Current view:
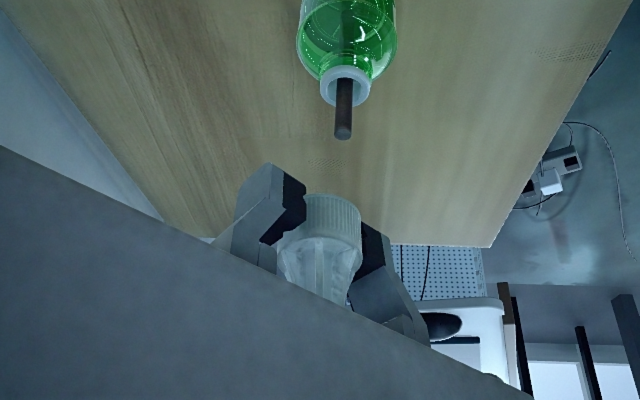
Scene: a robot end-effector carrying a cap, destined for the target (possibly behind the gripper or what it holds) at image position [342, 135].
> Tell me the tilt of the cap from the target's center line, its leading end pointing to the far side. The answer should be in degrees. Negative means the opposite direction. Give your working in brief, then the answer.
If it were straight, the cap would be seen about 61° from end-on
It's seen about 50° from end-on
Its rear end leans 61 - 50 = 11° to the near side, so its leading end points to the far side
=> 11
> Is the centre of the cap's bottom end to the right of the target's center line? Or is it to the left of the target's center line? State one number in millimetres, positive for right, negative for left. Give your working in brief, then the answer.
Leading end at (319, 220), target at (342, 135)
Gap along the axis ≈ 37.8 mm
Pushed straight on, it lands at (324, 135)
Its miss has a component of 17.8 px left
Scale that way ≈ 2.57 px/mm
Offset = 17.8 / 2.57 = 6.9 mm
=> -6.9
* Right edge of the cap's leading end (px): (360, 220)
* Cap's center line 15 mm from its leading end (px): (319, 255)
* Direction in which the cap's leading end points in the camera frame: [-0.01, -0.74, 0.67]
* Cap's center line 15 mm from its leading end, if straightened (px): (316, 260)
